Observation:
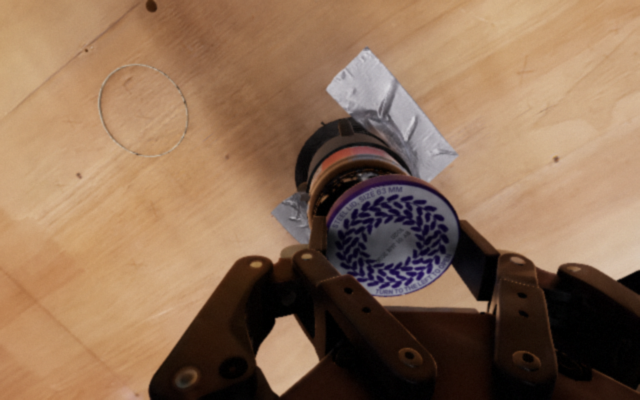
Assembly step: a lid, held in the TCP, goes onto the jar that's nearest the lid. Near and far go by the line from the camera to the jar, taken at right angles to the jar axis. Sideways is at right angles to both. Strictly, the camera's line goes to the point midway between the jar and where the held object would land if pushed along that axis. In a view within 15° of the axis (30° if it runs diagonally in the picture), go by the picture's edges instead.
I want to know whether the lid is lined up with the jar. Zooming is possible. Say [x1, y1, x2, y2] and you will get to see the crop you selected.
[260, 110, 500, 350]
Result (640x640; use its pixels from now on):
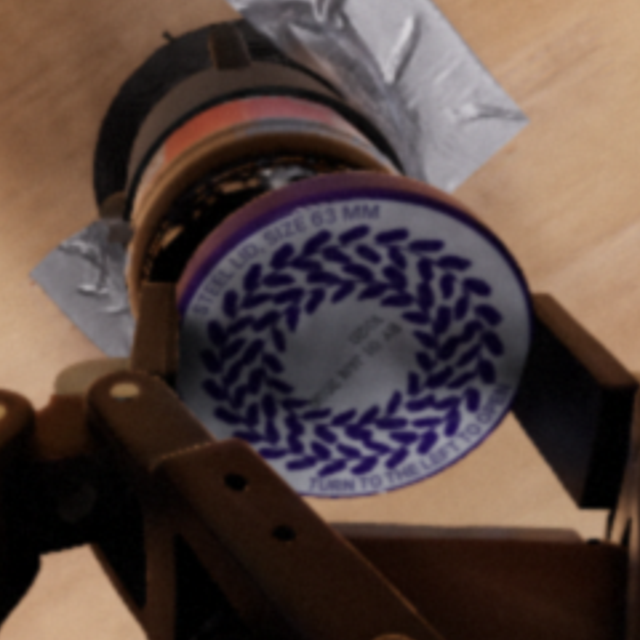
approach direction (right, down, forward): [0.03, -0.29, 0.96]
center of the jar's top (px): x=294, y=323
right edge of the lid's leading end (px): x=513, y=273
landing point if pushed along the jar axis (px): x=336, y=320
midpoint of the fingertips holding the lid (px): x=332, y=322
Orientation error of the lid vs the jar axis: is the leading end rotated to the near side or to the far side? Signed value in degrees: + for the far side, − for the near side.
-9.1
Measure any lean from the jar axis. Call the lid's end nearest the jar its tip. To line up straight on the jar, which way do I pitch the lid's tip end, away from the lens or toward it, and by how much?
Away from the lens, 9.1°
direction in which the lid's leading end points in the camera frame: [0.01, -0.44, 0.90]
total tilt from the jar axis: 9.4°
